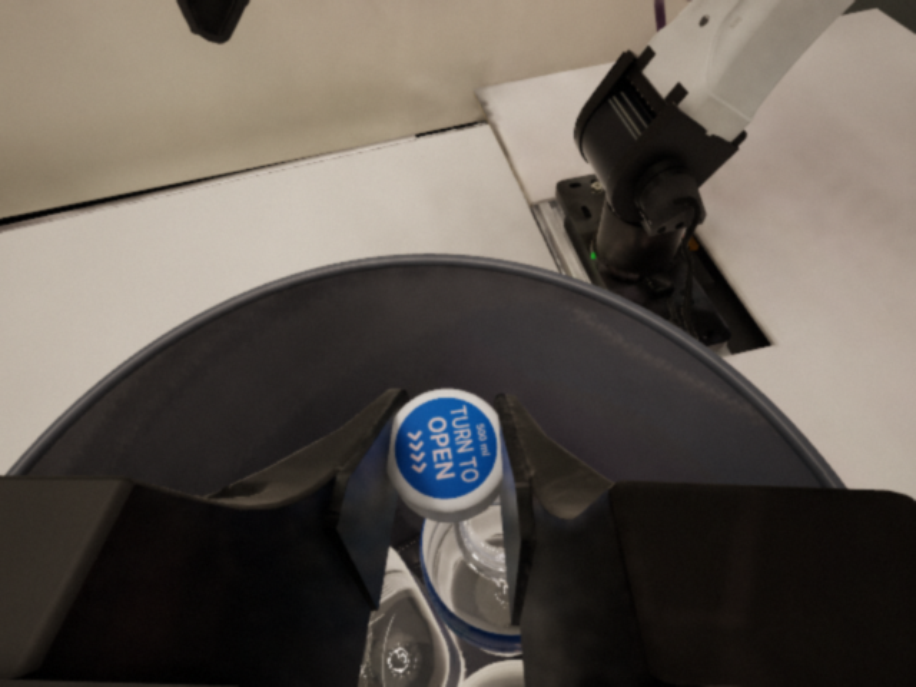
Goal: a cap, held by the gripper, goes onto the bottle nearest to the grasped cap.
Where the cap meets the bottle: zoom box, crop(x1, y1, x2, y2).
crop(250, 357, 580, 687)
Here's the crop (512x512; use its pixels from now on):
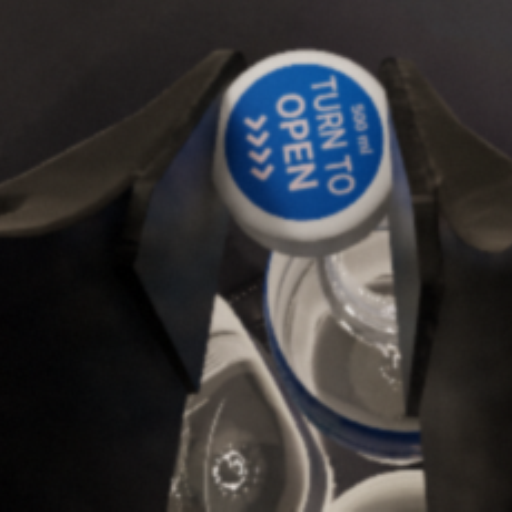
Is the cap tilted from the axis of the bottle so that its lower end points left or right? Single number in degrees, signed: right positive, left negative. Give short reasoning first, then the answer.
Lower end at (309, 163)
10 mm back along its center line: (306, 149)
If it were straight, that would be at (303, 142)
The difference has a component of 1.6 px right
At about 6.23 px/mm, that's 1.6 / 6.23 = 0.3 mm
Its rear end leans asin(0.3 / 10) = 2° that way, so its lower end points left
Answer: -2
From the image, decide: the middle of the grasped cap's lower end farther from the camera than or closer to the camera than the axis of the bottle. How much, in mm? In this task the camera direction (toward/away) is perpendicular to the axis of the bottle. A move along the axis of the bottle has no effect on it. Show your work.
Lower end at (309, 163), bottle at (397, 233)
Gap along the axis ≈ 11.4 mm
Pushed straight on, it lands at (315, 183)
Its miss has a component of 60.3 px farther from the camera
Scale that way ≈ 5.54 px/mm
Offset = 60.3 / 5.54 = 10.9 mm
Answer: 10.9 mm farther
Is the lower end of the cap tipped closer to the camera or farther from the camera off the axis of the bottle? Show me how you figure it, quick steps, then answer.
If it were straight, the cap would be seen about 20° from end-on
It's seen about 13° from end-on
Its rear end leans 20 - 13 = 7° closer to the camera, so its lower end points farther from the camera
Answer: Farther
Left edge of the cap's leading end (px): (219, 175)
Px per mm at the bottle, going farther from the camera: 5.8
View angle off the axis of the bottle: 14°
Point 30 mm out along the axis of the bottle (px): (398, 178)
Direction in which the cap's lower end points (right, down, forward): [0.04, 0.43, 0.90]
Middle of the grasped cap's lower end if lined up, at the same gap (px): (397, 215)
